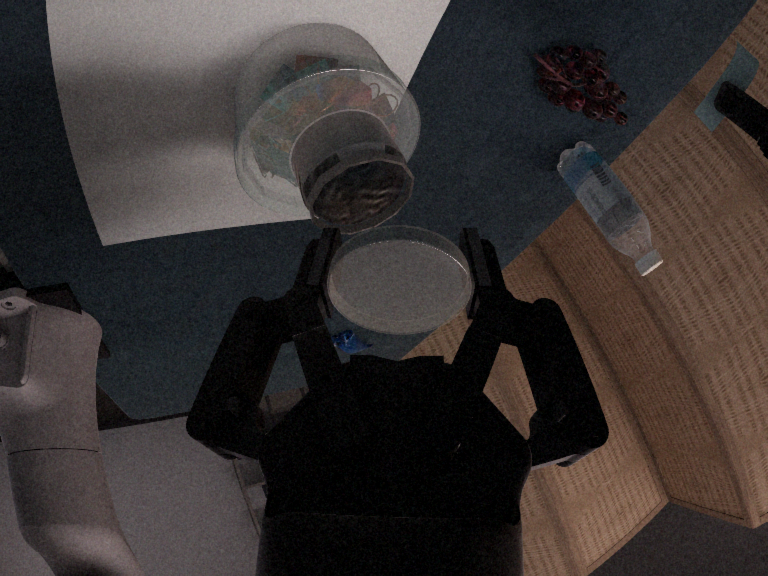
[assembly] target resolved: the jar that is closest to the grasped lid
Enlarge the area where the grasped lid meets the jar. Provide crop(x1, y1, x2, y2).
crop(220, 50, 530, 360)
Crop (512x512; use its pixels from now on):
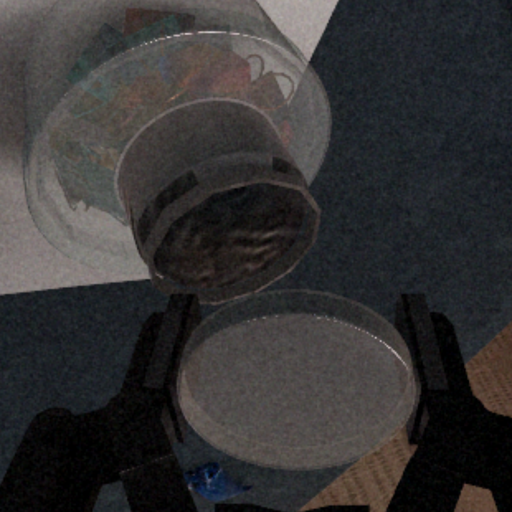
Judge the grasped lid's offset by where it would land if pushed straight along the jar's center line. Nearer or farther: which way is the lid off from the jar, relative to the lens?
Farther
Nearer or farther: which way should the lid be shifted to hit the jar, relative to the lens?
Nearer
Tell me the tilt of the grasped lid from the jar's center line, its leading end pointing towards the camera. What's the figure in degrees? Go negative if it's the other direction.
-22
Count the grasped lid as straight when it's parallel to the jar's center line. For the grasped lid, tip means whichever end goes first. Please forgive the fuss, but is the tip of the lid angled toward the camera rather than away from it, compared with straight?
No
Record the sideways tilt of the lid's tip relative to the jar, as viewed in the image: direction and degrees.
Right, 19°
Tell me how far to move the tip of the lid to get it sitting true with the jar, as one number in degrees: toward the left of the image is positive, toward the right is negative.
19°
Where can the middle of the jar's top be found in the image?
(237, 248)
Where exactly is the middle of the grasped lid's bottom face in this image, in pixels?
(296, 380)
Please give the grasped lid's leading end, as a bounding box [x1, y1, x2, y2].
[181, 289, 412, 448]
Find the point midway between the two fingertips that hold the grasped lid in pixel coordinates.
(297, 320)
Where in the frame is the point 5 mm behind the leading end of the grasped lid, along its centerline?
(295, 395)
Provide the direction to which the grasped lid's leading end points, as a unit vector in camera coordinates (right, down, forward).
[0.05, -0.75, 0.66]
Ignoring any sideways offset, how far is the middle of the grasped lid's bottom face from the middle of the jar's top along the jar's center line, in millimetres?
43.6 mm
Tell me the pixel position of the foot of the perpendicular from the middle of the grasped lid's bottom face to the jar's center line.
(296, 376)
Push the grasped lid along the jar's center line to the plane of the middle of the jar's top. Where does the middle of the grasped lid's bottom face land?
(237, 252)
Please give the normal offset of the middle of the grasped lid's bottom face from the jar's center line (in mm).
2.2 mm
